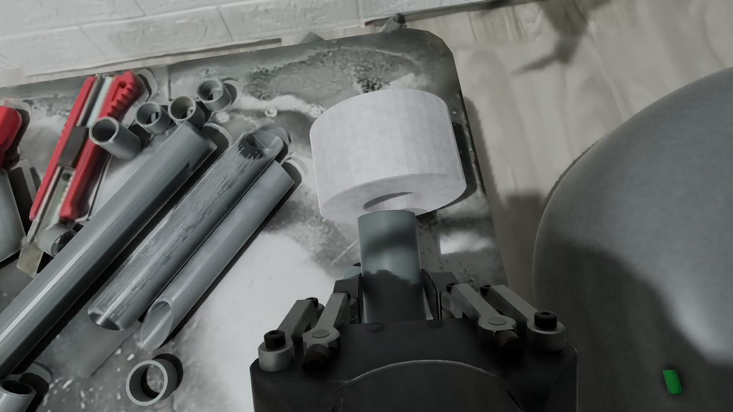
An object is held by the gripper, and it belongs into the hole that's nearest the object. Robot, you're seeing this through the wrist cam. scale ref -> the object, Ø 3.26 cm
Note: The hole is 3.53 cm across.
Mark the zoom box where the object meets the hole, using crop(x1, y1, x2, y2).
crop(290, 160, 500, 370)
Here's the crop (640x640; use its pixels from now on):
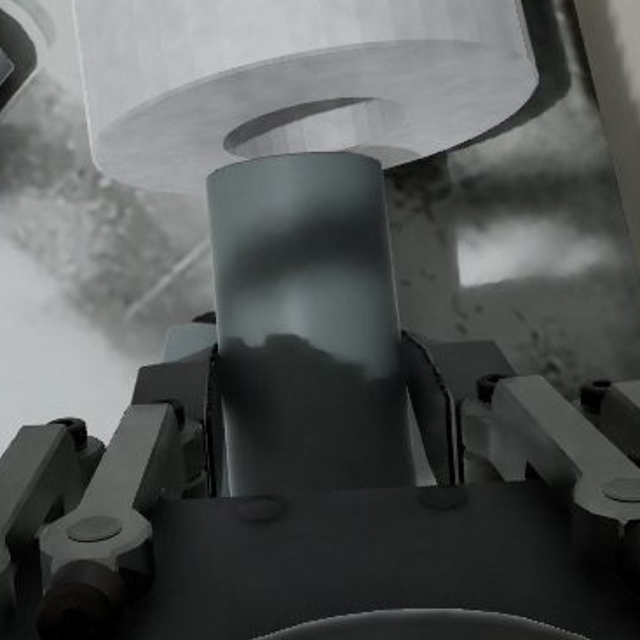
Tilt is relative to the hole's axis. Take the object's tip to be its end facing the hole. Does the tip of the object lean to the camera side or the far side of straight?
It leans to the camera side, by 3°.
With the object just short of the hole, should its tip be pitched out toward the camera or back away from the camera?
Back away from the camera
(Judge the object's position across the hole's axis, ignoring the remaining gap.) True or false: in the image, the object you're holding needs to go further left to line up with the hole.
False
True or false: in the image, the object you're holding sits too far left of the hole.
True
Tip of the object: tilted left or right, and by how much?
Right by 5°
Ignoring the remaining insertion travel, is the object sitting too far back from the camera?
No.
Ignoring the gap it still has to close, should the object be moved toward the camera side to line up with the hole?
No
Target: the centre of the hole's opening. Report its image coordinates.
(315, 130)
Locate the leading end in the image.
(293, 171)
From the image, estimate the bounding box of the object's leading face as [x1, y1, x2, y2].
[205, 150, 380, 189]
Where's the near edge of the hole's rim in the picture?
(311, 102)
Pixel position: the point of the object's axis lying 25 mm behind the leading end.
(306, 306)
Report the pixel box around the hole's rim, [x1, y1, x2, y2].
[223, 97, 407, 159]
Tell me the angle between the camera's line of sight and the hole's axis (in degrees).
74
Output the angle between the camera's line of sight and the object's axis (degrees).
78
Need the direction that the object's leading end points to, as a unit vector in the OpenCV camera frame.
[-0.08, -0.97, 0.23]
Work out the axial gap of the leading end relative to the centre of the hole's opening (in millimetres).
8
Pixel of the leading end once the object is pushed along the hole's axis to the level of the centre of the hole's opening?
(286, 131)
